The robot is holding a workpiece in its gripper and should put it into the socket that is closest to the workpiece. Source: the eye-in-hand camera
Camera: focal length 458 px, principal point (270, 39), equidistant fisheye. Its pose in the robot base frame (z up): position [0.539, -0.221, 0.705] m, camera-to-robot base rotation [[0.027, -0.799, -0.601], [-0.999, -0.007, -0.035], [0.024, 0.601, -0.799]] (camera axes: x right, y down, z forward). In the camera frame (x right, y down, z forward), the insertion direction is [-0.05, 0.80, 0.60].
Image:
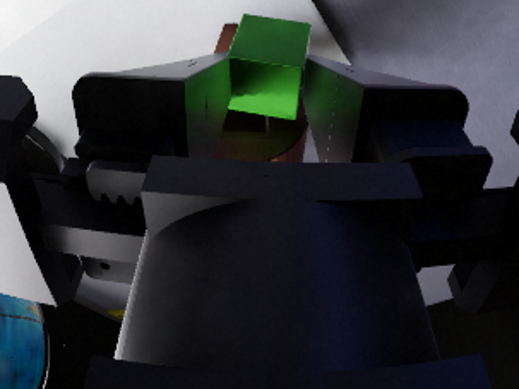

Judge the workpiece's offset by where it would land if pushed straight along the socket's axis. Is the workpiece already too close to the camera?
No

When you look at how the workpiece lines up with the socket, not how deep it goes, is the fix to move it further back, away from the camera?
No
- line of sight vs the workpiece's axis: 44°
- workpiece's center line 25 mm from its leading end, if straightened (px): (270, 41)

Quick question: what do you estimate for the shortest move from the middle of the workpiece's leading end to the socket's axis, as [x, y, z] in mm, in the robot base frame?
[0.3, 14.3, 2.6]
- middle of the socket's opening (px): (231, 104)
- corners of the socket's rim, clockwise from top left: (198, 79), (267, 81), (268, 132), (192, 130)

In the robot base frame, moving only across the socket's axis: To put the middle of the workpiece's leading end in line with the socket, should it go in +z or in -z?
+z

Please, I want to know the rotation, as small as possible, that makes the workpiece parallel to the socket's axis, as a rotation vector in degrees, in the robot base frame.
[0, 2, 0]
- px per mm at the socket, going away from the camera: 1.8

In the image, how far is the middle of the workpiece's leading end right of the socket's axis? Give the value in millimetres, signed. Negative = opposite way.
14.3

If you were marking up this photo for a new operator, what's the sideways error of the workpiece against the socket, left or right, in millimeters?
Right, 14.3 mm

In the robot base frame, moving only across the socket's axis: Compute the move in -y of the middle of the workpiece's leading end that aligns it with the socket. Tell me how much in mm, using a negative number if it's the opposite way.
-14.3
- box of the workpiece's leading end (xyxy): [226, 63, 304, 121]

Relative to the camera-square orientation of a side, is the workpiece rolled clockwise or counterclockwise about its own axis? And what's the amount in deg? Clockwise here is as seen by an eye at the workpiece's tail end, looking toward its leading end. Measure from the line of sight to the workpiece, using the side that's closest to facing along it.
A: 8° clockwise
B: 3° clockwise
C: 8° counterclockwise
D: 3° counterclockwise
A

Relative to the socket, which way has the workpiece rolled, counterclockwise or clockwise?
clockwise

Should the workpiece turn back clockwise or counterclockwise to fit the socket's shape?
counterclockwise
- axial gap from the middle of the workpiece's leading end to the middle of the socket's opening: 5.5 mm
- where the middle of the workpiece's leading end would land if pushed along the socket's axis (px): (267, 100)

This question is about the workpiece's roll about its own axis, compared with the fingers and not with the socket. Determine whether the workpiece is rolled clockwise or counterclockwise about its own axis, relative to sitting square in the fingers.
clockwise
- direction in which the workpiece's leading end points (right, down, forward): [-0.05, 0.77, 0.63]
